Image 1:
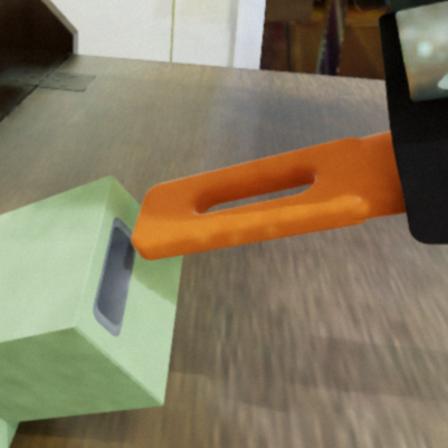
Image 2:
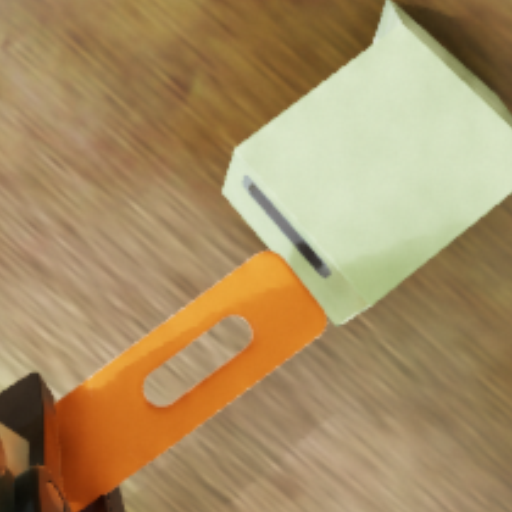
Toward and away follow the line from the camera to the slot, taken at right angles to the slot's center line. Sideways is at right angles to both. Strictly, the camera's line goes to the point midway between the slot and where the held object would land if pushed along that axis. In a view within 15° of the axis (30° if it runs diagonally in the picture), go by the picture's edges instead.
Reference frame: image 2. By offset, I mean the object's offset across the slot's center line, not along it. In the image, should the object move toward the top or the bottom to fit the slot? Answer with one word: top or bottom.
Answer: top
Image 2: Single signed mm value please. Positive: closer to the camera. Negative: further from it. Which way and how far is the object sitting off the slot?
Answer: 2.2
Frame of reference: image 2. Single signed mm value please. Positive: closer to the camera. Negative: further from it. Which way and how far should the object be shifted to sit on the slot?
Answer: -2.2
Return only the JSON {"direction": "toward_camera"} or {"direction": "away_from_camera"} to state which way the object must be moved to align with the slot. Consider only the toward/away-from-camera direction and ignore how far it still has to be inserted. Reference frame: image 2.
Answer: {"direction": "away_from_camera"}
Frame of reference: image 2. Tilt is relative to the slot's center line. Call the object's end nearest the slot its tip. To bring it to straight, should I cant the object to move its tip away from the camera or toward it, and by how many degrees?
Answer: Tip away from the camera, 4°
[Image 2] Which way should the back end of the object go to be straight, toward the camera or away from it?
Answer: Toward the camera, by 4°.
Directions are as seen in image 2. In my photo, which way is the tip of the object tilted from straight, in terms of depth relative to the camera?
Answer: Toward the camera
